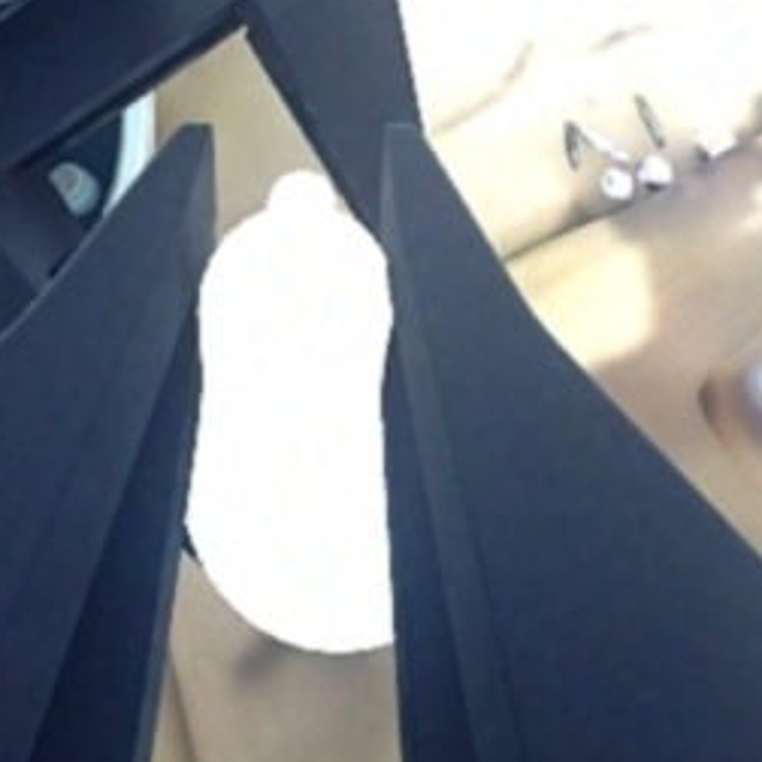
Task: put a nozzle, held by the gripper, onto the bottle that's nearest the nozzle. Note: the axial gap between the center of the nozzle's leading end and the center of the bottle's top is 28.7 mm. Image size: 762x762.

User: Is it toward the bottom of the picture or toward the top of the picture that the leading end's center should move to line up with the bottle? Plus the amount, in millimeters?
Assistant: 0 mm
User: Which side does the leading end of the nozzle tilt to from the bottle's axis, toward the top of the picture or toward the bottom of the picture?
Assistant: down
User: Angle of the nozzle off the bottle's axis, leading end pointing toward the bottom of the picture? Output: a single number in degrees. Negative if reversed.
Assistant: 11
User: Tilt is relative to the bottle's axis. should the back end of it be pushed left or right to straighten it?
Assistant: left
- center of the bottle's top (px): [310, 414]
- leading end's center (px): [293, 373]
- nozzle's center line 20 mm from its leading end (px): [291, 283]
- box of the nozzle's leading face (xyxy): [202, 283, 383, 476]
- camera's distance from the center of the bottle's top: 14.6 cm
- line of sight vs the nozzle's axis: 19°
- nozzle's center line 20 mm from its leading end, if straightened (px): [249, 335]
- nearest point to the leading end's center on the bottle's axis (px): [259, 377]
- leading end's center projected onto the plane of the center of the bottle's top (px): [338, 411]
